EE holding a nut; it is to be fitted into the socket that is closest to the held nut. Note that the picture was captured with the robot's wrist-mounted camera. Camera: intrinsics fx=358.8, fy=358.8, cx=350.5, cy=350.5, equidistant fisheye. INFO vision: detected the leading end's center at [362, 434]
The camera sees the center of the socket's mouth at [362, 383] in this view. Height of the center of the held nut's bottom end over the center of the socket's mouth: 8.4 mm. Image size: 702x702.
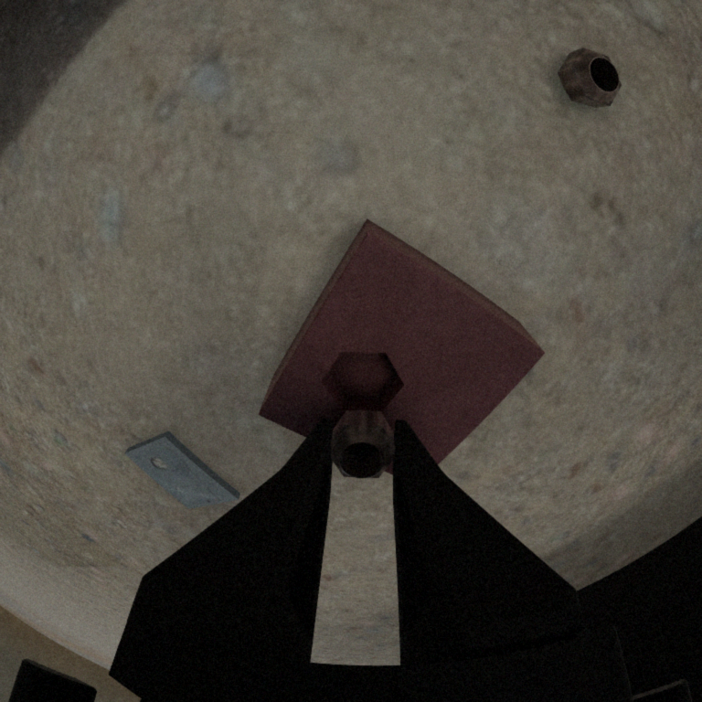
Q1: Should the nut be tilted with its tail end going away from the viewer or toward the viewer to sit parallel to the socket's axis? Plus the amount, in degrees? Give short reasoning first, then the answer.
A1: If it were straight, the nut would be seen about 43° from end-on
It's seen about 30° from end-on
Its tail end leans 43 - 30 = 13° toward the viewer, so its leading end points away from the viewer
So: away, 13 deg
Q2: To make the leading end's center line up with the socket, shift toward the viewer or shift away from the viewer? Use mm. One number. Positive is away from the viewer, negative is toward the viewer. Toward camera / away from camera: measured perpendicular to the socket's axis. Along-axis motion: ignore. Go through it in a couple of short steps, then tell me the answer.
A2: Leading end at [362, 434], socket at [362, 383]
Gap along the axis ≈ 8.4 mm
Pushed straight in, it lands at [362, 418]
Its miss has a component of 35.0 px away from the viewer
Scale that way ≈ 2.35 px/mm
Offset = 35.0 / 2.35 = 14.9 mm
So: -14.9
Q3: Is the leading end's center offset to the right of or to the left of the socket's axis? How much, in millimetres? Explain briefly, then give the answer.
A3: Leading end at [362, 434], socket at [362, 383]
Gap along the axis ≈ 8.4 mm
Pushed straight in, it lands at [362, 418]
Its miss has a component of 0.4 px to the right
Scale that way ≈ 2.96 px/mm
Offset = 0.4 / 2.96 = 0.1 mm
So: right, 0.1 mm
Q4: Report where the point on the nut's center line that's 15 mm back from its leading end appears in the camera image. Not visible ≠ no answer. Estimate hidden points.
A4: [362, 460]
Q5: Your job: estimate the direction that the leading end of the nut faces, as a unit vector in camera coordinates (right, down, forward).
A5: [0.04, -0.29, 0.96]
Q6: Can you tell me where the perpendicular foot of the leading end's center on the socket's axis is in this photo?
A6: [362, 398]
